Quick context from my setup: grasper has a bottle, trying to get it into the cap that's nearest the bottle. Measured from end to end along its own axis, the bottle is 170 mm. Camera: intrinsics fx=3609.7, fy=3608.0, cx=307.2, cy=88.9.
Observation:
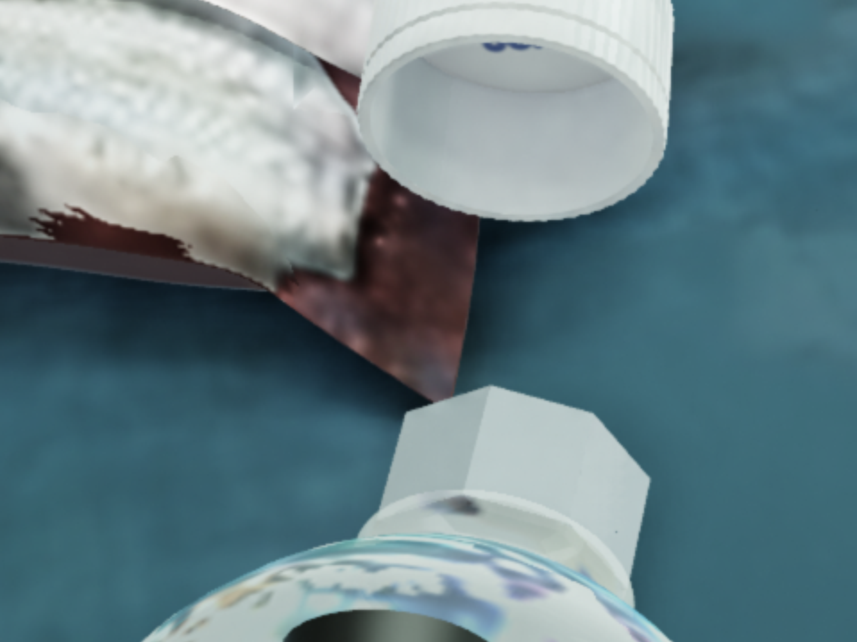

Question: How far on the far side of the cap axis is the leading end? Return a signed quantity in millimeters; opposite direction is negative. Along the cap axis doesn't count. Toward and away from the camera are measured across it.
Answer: 5.8
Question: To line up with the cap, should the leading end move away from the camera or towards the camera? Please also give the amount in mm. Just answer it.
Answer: towards, 5.8 mm
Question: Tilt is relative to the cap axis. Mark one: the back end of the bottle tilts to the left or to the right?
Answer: left
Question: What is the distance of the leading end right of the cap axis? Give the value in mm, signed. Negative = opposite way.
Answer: 4.2
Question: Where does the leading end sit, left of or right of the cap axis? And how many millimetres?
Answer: right, 4.2 mm
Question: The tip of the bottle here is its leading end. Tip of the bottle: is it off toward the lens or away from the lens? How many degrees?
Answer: Away from the lens, 7.9°
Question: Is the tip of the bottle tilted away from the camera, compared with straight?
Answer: Yes
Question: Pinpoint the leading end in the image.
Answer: (518, 477)
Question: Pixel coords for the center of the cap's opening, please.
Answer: (510, 130)
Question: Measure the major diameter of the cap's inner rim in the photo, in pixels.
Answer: 282 px
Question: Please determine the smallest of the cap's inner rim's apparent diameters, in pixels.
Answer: 170 px
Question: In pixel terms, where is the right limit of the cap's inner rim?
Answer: (652, 145)
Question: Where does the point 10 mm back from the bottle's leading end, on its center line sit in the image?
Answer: (498, 560)
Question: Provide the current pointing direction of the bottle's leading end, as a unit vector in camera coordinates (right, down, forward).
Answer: [0.22, -0.68, 0.70]
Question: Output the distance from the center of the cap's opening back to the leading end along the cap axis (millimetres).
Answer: 35.6 mm
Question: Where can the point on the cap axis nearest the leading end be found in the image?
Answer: (476, 438)
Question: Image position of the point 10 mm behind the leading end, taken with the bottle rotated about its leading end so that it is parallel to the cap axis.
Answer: (508, 570)
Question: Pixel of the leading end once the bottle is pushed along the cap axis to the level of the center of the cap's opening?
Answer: (549, 170)
